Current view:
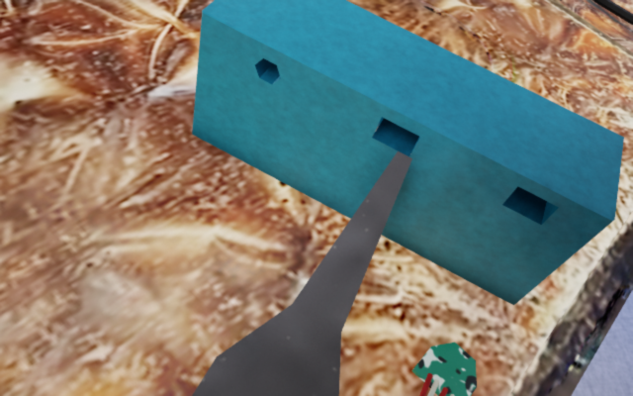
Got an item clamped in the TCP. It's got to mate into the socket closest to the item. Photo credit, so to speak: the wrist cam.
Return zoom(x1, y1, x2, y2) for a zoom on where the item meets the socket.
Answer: zoom(360, 100, 490, 230)
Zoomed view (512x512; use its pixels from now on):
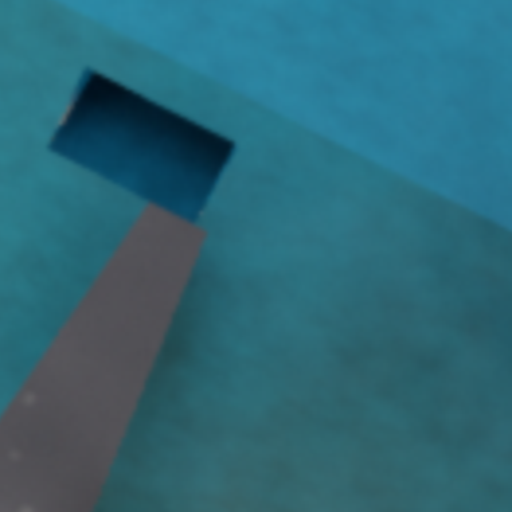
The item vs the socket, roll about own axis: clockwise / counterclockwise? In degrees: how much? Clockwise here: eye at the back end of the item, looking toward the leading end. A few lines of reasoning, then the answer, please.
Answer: Across its leading end, its midline runs from [135, 226] to [195, 257]
Matched to the socket, that would run from [135, 225] to [195, 257]
So it's rolled about 1° counterclockwise
So: Counterclockwise, 1°
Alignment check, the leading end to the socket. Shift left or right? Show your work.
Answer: Leading end at [165, 241], socket at [141, 147]
Gap along the axis ≈ 7.0 mm
Pushed straight in, it lands at [199, 174]
Its miss has a component of 65.0 px right
Scale that way ≈ 15.55 px/mm
Offset = 65.0 / 15.55 = 4.2 mm
So: Left
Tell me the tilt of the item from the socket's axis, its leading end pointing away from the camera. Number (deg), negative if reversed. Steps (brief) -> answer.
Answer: Leading end at [165, 241]
10 mm back along its center line: [105, 353]
If it were straight, that would be at [111, 345]
The difference has a component of 10.2 px farther from the camera
At about 11.46 px/mm, that's 10.2 / 11.46 = 0.9 mm
Its back end leans asin(0.9 / 10) = 5° that way, so its leading end points closer to the camera
So: -5
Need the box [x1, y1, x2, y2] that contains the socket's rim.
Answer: [47, 66, 239, 224]
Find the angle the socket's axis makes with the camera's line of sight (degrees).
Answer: 42°
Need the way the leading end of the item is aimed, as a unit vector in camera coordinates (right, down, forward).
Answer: [0.45, -0.71, 0.55]
